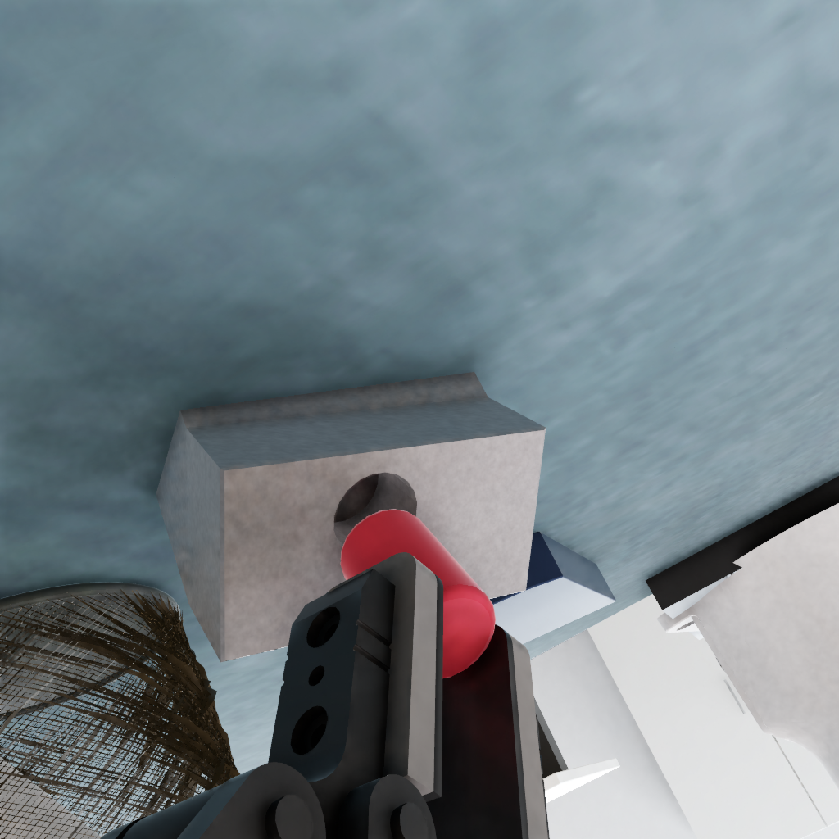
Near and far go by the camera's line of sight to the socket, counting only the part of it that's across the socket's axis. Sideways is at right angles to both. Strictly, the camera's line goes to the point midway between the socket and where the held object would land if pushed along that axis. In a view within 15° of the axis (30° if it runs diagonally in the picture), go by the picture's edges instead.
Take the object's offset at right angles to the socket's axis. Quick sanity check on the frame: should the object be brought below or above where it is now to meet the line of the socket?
Above

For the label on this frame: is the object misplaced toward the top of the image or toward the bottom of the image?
Bottom

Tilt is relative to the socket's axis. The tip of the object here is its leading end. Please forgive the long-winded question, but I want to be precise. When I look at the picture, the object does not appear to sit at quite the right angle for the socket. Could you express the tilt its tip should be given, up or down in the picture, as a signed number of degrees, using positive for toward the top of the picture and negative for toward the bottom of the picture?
-5°

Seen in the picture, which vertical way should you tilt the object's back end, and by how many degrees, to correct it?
Up, 5°
